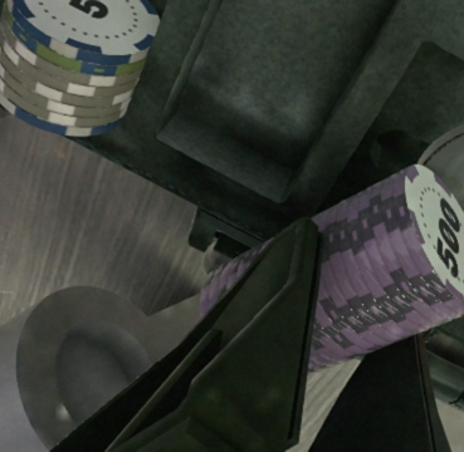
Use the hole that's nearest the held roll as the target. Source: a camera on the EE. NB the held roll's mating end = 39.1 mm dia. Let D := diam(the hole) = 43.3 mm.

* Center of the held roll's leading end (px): (248, 326)
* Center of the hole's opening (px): (109, 379)
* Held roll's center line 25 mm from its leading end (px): (316, 295)
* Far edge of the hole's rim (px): (150, 359)
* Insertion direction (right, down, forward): [-0.80, 0.44, 0.42]
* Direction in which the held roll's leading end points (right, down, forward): [-0.79, 0.41, 0.46]
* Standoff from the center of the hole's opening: 64.6 mm
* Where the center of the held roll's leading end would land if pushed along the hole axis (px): (100, 400)
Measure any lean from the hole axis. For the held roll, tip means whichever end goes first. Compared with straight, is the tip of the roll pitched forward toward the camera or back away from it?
The tip is pitched back away from the camera.
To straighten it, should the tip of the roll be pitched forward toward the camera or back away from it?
The tip should be pitched forward toward the camera.
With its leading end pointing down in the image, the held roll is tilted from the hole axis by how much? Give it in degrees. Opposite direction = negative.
-1
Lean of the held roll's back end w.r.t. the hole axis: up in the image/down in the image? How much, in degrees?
1 deg down
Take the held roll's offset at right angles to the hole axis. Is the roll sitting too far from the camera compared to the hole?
No
